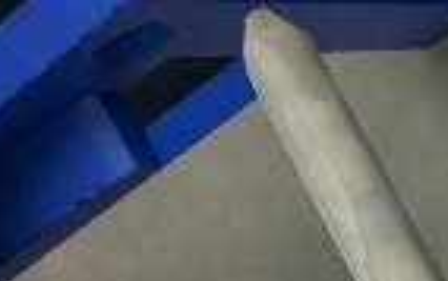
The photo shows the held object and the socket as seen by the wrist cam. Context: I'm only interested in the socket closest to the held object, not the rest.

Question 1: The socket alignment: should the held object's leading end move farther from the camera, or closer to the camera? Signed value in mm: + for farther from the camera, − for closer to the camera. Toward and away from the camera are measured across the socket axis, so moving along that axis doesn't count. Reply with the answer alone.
13.6
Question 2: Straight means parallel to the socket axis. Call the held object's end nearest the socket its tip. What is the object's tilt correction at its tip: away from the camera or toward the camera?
The tip needs 27° toward the camera.
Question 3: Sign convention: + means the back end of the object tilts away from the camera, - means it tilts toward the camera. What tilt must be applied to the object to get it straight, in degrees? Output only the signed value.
+27
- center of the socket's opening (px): (130, 46)
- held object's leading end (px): (258, 18)
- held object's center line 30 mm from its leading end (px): (358, 202)
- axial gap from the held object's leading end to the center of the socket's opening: 8.3 mm
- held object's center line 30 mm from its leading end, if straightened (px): (385, 242)
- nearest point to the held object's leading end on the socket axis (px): (163, 104)
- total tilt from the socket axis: 27 deg
